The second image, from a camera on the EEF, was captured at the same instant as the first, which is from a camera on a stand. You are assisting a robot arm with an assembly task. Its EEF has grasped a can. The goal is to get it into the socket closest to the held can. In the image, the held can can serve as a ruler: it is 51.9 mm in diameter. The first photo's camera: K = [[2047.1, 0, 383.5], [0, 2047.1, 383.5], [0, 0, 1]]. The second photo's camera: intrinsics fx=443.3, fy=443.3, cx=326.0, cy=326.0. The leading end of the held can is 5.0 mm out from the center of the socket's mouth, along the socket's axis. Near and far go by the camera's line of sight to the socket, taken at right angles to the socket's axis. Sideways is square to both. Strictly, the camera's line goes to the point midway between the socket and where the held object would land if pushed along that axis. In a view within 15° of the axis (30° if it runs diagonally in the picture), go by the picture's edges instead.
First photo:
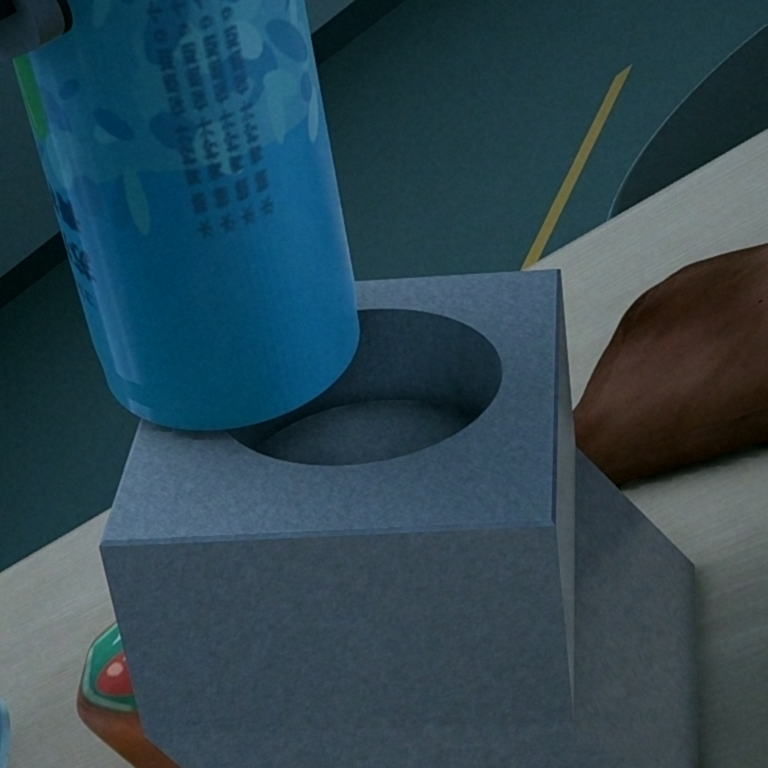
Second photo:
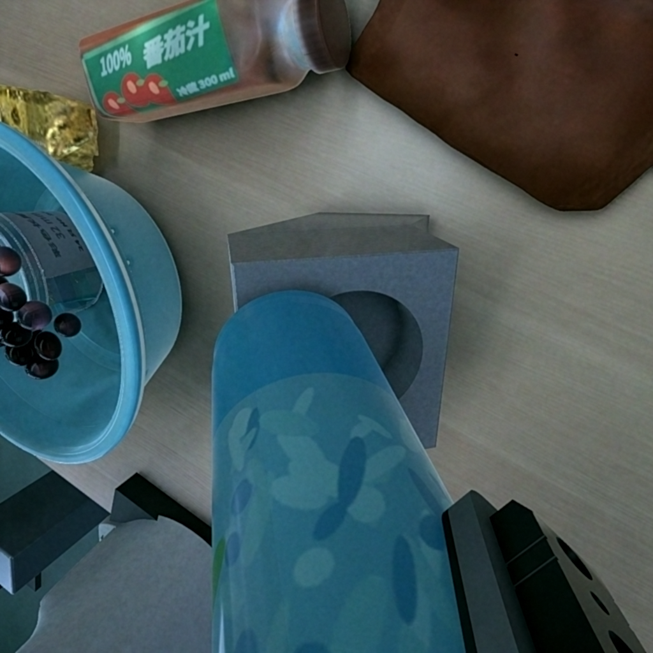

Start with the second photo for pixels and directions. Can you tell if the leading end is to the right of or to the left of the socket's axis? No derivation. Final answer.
Left
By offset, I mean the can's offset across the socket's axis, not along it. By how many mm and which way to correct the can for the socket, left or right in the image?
20.6 mm right
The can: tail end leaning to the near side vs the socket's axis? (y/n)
No
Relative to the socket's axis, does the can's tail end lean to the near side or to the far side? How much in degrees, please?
6 degrees to the far side
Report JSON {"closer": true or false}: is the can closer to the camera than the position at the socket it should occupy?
{"closer": true}
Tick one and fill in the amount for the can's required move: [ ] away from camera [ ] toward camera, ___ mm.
Away from camera, 16.6 mm
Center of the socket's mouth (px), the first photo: [358, 382]
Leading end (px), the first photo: [232, 346]
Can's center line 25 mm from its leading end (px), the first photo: [208, 244]
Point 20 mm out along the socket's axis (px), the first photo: [345, 293]
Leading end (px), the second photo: [288, 355]
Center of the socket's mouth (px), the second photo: [353, 360]
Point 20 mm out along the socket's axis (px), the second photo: [370, 388]
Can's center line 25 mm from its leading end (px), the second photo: [300, 402]
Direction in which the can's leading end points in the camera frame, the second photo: [-0.22, -0.51, 0.84]
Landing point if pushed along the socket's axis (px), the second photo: [286, 349]
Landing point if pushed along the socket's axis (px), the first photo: [236, 368]
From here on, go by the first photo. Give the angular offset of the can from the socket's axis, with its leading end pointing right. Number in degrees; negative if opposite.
2
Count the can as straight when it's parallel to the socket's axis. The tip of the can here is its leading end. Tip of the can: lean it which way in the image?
Left
